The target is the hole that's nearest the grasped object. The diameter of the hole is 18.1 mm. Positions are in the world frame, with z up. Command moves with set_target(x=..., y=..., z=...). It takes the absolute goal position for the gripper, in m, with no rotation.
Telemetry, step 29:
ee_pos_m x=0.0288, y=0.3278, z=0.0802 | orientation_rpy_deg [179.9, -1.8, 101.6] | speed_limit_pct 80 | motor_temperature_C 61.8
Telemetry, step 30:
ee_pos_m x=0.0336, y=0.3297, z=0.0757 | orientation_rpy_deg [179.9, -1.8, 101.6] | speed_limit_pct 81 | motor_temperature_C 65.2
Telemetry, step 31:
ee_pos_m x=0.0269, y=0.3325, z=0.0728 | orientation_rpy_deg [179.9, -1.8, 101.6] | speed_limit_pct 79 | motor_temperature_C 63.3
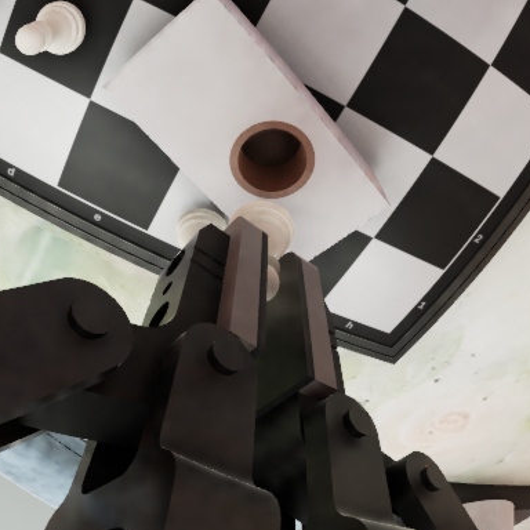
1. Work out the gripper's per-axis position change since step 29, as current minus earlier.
x=-0.0019, y=0.0047, z=-0.0074
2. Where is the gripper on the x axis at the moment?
0.0269 m
